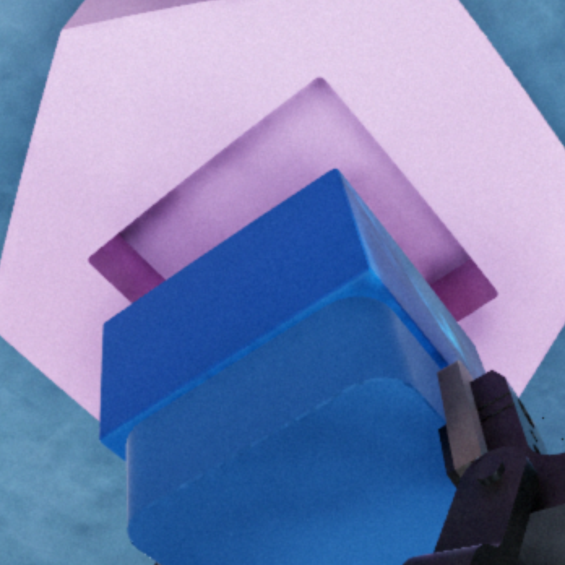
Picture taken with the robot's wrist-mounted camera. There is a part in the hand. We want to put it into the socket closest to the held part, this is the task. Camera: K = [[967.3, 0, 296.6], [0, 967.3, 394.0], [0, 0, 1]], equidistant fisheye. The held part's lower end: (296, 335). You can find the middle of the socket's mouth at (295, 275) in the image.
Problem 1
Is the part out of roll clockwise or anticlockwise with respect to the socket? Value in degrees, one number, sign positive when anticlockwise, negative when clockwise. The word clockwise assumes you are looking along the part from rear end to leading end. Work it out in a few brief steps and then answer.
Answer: Across its leading end, its midline runs from (189, 402) to (413, 264)
Matched to the socket, that would run from (194, 407) to (408, 258)
So it's rolled about 4° clockwise
=> -4
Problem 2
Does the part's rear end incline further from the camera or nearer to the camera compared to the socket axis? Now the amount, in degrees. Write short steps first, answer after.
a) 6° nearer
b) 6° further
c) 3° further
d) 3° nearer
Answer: Leading end at (296, 335)
50 mm back along its center line: (328, 493)
If it were straight, that would be at (300, 476)
The difference has a component of 19.7 px further from the camera
At about 3.73 px/mm, that's 19.7 / 3.73 = 5.3 mm
Its rear end leans asin(5.3 / 50) = 6° that way, so its leading end points nearer to the camera
=> b
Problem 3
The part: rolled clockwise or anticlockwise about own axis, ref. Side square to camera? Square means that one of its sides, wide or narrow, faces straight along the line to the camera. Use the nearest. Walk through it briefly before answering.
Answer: Across its leading end, its midline runs from (189, 402) to (413, 264)
Square to the camera, that would run from (162, 363) to (430, 308)
So it's rolled about 26° anticlockwise
=> anticlockwise
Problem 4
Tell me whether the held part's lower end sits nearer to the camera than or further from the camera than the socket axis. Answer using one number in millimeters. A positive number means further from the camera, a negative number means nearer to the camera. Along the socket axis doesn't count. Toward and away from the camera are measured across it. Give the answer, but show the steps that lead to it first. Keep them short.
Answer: Leading end at (296, 335), socket at (295, 275)
Gap along the axis ≈ 7.4 mm
Pushed straight in, it lands at (296, 319)
Its miss has a component of 43.4 px further from the camera
Scale that way ≈ 3.56 px/mm
Offset = 43.4 / 3.56 = 12.2 mm
=> 12.2
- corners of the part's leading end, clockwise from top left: (100, 324), (336, 165), (476, 347), (265, 469)
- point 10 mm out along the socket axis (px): (296, 297)
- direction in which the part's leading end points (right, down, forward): [-0.13, -0.67, 0.73]
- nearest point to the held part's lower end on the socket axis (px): (296, 291)
